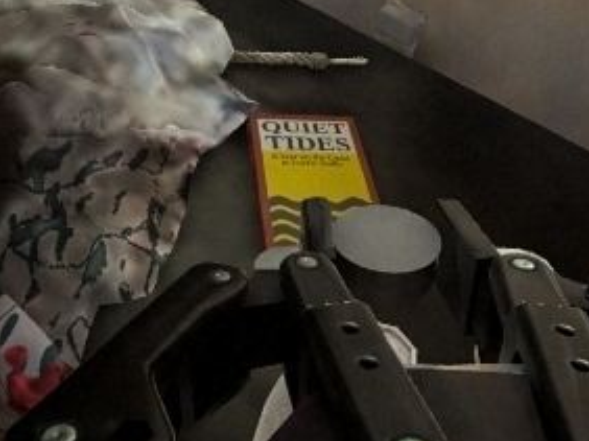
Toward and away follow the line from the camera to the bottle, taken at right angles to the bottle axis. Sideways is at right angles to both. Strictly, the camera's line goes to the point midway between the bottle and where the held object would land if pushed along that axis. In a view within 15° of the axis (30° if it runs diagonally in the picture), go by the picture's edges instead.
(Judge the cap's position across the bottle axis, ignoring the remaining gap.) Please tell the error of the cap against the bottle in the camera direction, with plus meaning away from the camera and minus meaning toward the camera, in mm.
+2.1 mm
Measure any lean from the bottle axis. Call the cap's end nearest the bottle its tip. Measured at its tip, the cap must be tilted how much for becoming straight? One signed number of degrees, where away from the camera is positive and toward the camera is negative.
+5°
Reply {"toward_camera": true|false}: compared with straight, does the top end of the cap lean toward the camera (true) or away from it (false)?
{"toward_camera": false}
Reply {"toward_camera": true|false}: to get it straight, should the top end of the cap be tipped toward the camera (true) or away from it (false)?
{"toward_camera": true}
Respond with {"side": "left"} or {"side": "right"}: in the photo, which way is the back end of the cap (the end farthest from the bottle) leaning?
{"side": "left"}
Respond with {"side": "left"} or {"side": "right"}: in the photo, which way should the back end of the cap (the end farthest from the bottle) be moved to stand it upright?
{"side": "right"}
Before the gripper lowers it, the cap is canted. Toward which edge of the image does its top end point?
Left
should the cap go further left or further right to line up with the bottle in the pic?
further right
